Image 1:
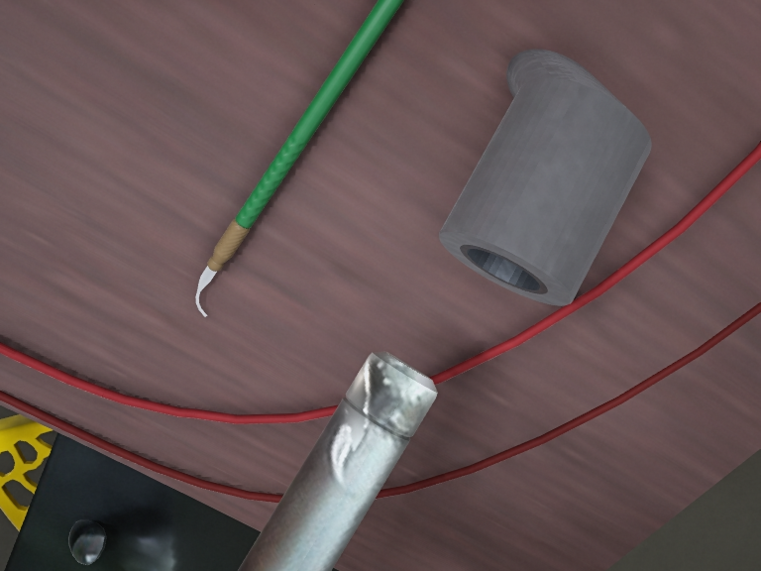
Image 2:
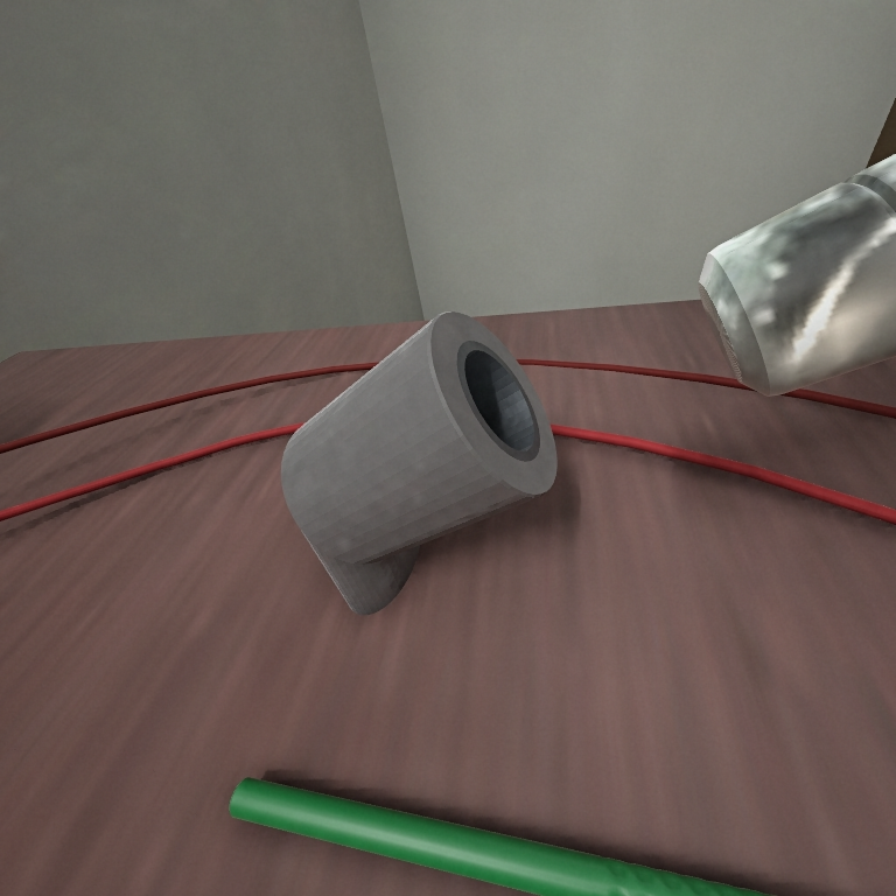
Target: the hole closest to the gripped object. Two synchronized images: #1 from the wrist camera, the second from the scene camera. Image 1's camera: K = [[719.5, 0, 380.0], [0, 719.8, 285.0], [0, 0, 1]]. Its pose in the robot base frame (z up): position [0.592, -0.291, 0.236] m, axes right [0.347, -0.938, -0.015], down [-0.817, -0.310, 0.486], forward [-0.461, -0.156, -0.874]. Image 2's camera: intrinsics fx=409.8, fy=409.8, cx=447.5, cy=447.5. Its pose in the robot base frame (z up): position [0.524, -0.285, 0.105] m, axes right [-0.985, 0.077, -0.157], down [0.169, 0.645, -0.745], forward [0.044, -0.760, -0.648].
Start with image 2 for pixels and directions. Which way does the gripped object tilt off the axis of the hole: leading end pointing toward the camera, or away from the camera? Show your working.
If it were straight, the gripped object would be seen about 92° from end-on
It's seen about 95° from end-on
Its back end leans 95 - 92 = 3° away from the camera, so its leading end points toward the camera
Final answer: toward
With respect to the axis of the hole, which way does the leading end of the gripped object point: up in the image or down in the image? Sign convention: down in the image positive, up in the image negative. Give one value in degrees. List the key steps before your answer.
Leading end at (719, 332)
10 mm back along its center line: (807, 295)
If it were straight, that would be at (805, 288)
The difference has a component of 7.5 px down in the image
At about 7.87 px/mm, that's 7.5 / 7.87 = 1.0 mm
Its back end leans asin(1.0 / 10) = 6° that way, so its leading end points up in the image
Final answer: -6
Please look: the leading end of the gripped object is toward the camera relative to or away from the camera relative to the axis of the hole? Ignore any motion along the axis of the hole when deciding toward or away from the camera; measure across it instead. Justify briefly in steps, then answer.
Image 2: leading end at (719, 332), hole at (501, 399)
Image 1: leading end at (408, 365), hole at (503, 269)
Let g be the gap along the axis, d the offset away from image 2's camera, and s the offset downward in image 2
s ≈ 7.7 mm
In image 2 it looks 30.5 mm out along the axis: 0.92 g + 0.4 d - 0.02 s = 30.5
In image 1 it looks -10.2 mm across the axis (right is positive): 0.59 d - 0.81 s = -10.2
Solving: g = 36.2 mm, d = -6.7 mm
Final answer: toward
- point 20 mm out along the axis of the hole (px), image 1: (469, 332)
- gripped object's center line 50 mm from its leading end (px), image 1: (313, 523)
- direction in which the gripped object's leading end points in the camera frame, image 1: [0.52, -0.85, 0.03]
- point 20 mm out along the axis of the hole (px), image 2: (593, 345)
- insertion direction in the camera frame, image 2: [-0.73, 0.41, 0.55]
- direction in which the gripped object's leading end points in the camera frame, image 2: [-0.79, 0.33, 0.51]
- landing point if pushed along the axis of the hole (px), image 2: (508, 441)
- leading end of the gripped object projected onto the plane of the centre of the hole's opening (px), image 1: (471, 252)
